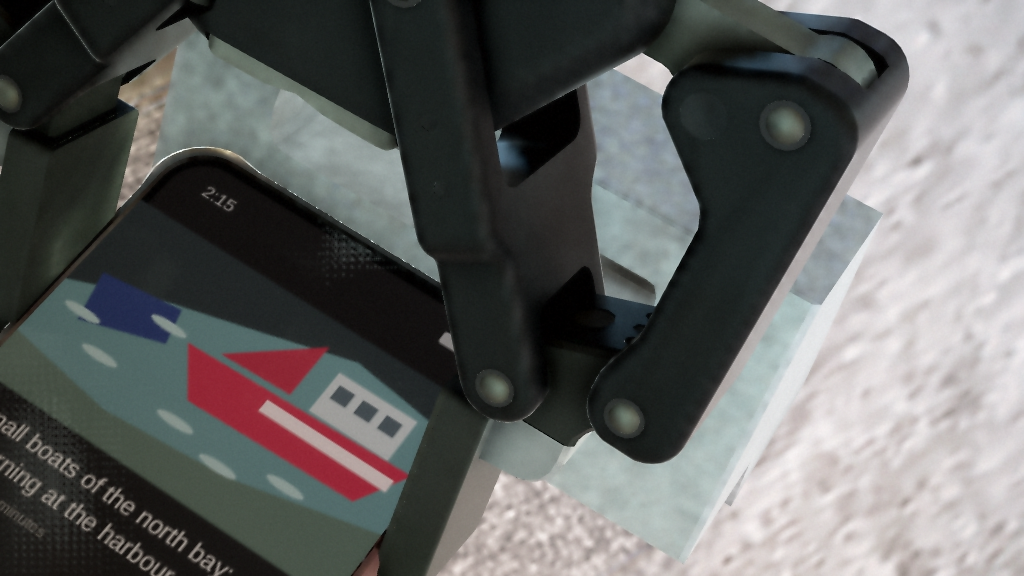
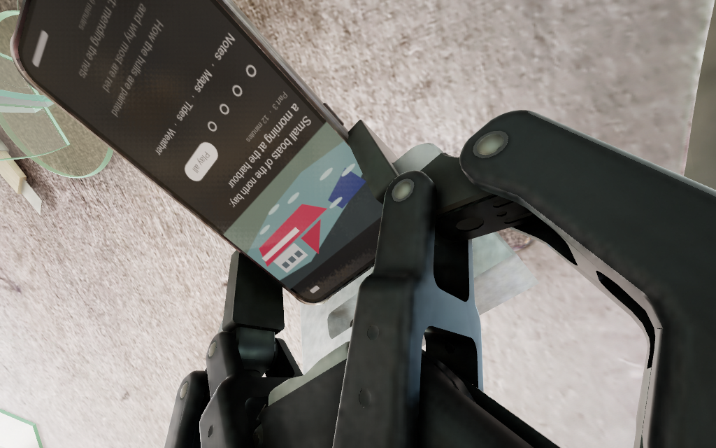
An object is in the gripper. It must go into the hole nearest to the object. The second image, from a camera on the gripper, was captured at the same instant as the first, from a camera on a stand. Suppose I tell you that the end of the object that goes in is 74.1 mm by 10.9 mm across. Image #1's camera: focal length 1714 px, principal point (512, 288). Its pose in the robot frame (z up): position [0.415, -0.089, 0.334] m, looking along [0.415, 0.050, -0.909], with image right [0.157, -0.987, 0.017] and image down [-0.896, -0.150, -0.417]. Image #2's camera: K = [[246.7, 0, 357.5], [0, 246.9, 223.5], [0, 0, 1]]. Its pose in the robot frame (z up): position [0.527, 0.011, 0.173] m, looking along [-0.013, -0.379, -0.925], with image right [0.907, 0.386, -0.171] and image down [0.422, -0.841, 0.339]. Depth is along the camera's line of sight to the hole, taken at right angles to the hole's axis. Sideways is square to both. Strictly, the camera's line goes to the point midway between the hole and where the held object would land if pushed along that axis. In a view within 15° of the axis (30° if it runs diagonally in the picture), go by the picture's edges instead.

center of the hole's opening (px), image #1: (455, 212)
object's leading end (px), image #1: (367, 241)
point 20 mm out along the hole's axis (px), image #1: (399, 260)
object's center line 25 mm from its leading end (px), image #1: (277, 347)
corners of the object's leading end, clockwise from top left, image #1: (220, 136), (521, 319), (516, 348), (223, 169)
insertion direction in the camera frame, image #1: [0.44, -0.44, 0.78]
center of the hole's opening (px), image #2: (378, 292)
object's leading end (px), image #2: (367, 270)
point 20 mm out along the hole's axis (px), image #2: (351, 280)
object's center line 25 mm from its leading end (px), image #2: (328, 234)
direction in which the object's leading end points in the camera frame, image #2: [0.69, 0.68, 0.26]
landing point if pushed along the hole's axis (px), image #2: (388, 280)
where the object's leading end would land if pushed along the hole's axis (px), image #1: (415, 201)

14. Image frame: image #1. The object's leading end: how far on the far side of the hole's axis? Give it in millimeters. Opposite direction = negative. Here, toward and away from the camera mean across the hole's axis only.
5

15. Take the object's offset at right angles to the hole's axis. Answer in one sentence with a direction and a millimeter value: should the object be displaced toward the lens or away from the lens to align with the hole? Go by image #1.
It should be displaced 5 mm toward the lens.

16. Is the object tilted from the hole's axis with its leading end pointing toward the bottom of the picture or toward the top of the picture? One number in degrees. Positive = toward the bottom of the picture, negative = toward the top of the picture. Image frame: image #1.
-9

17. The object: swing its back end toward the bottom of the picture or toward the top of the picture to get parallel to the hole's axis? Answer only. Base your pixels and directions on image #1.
up

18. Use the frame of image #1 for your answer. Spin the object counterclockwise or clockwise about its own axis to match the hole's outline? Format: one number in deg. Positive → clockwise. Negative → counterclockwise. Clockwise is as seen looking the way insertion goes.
-1

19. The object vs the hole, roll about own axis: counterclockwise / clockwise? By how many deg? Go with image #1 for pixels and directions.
1° clockwise

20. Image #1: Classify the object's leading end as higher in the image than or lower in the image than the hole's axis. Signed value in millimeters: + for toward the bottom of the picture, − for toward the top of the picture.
-6

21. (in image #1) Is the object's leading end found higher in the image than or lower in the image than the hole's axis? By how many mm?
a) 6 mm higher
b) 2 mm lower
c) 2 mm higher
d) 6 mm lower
a

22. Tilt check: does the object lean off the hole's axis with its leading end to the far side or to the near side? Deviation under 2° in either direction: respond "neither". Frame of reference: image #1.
near side
